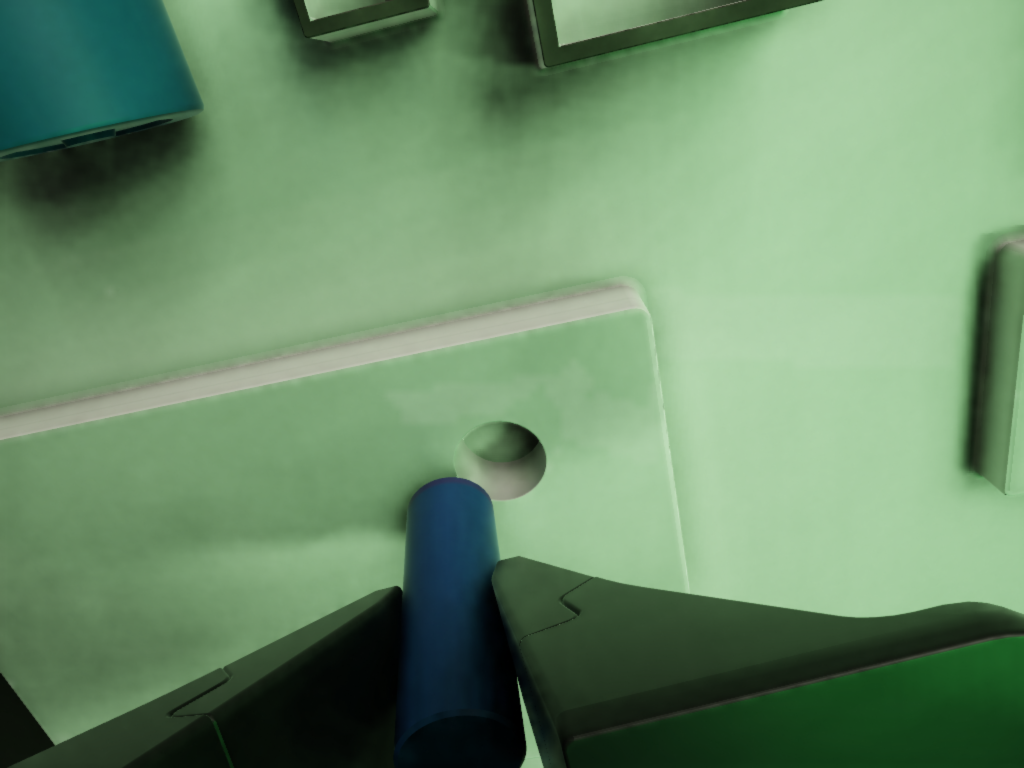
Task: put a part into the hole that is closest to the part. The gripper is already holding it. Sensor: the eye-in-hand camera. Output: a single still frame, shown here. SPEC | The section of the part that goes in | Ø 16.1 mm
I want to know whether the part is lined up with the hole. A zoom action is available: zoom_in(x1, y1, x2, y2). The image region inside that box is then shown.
zoom_in(200, 300, 650, 750)
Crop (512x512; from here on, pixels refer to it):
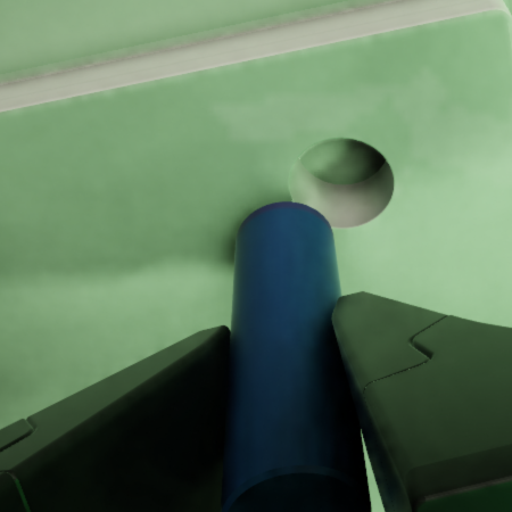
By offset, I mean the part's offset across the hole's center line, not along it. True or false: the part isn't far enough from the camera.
False
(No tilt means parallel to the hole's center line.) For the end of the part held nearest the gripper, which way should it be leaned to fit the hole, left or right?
left
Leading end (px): x=285, y=241
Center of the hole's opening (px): x=341, y=184
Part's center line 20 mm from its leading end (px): x=288, y=326
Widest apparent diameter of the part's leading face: 98 px
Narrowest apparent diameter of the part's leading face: 80 px
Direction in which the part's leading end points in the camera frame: [-0.10, -0.42, 0.90]
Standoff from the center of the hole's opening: 2.2 mm
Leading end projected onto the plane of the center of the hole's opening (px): x=286, y=233
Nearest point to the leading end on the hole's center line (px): x=341, y=192
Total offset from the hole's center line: 13.3 mm
